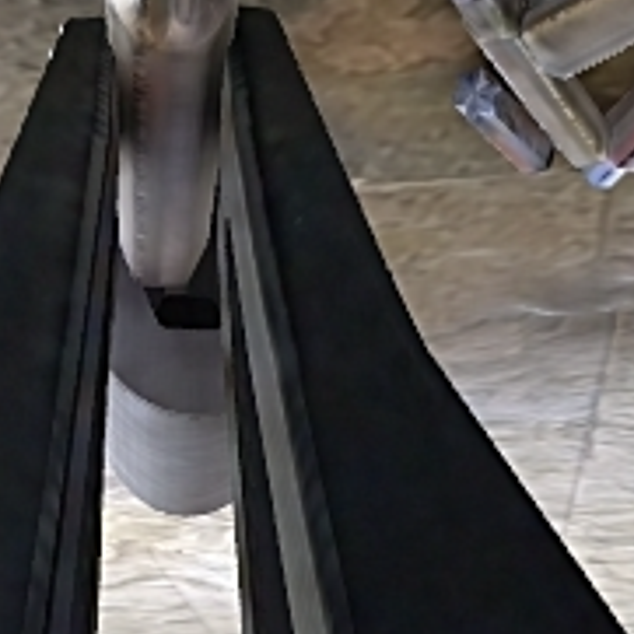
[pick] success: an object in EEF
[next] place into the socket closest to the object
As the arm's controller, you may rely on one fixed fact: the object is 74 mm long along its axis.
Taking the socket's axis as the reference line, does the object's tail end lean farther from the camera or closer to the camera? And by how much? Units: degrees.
closer, 3.4°
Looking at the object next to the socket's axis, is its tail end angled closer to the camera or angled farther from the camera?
closer
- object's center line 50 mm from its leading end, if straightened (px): (162,16)
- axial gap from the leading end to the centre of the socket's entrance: 0.13 cm
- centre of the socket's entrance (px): (191,263)
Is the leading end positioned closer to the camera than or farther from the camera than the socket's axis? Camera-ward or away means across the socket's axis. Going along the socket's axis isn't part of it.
farther
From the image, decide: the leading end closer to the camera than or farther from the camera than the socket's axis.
farther
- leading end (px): (162,238)
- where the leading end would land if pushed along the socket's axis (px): (162,243)
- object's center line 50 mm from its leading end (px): (169,50)
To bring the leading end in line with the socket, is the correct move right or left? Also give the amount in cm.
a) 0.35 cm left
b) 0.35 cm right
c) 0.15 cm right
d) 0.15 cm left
b
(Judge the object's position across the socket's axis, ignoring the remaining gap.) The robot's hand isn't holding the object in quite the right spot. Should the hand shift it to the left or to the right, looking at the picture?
It should shift it to the right.
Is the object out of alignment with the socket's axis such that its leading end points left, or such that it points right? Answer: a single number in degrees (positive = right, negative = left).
-0.8
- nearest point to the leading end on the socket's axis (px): (191,259)
